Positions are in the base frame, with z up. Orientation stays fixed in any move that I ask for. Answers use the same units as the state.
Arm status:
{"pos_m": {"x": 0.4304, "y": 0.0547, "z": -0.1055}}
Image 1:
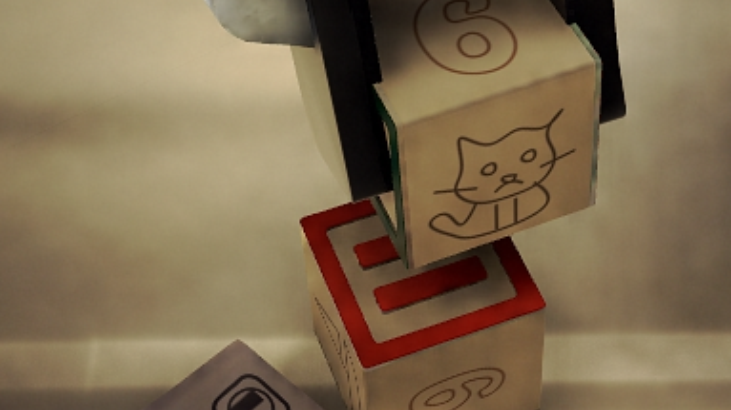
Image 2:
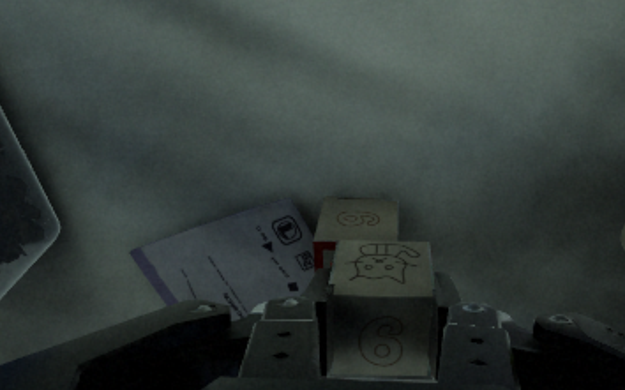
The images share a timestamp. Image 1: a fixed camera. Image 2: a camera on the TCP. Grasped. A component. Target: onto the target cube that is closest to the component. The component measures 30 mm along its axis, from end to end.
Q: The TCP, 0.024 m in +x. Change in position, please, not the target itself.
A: {"x": 0.0240, "y": 0.0000, "z": 0.0000}
